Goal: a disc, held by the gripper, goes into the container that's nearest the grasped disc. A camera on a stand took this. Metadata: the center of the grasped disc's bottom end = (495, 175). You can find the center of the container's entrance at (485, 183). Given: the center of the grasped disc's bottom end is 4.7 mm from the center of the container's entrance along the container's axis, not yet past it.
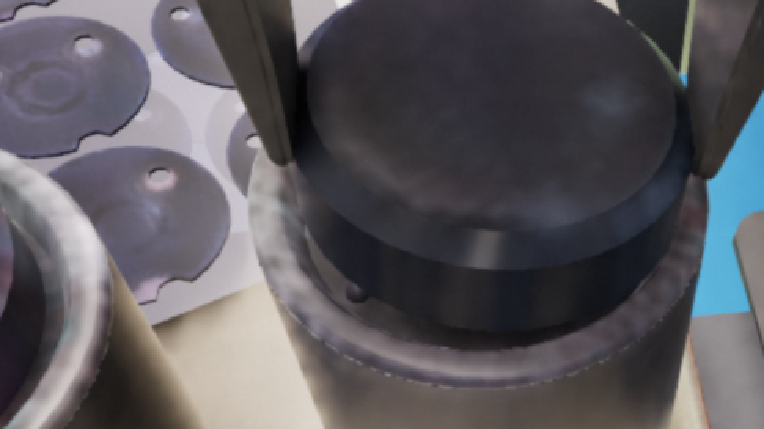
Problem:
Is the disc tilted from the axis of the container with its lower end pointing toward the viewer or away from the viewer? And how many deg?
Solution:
toward, 2°
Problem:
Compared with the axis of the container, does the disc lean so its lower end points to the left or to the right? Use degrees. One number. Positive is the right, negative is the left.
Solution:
-4
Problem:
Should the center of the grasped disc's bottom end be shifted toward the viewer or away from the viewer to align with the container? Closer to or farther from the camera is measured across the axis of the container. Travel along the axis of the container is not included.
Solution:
away
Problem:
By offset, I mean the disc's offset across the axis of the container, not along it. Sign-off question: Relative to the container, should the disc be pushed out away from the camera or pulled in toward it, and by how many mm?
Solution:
Out away from the camera, 2.5 mm
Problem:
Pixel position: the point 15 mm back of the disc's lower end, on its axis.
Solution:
(497, 104)
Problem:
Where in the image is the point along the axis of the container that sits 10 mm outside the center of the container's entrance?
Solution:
(482, 140)
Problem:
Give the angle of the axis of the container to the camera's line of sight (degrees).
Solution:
40°
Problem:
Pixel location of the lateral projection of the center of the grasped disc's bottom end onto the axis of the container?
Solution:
(484, 163)
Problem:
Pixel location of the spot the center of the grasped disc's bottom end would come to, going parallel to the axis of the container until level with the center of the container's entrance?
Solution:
(496, 195)
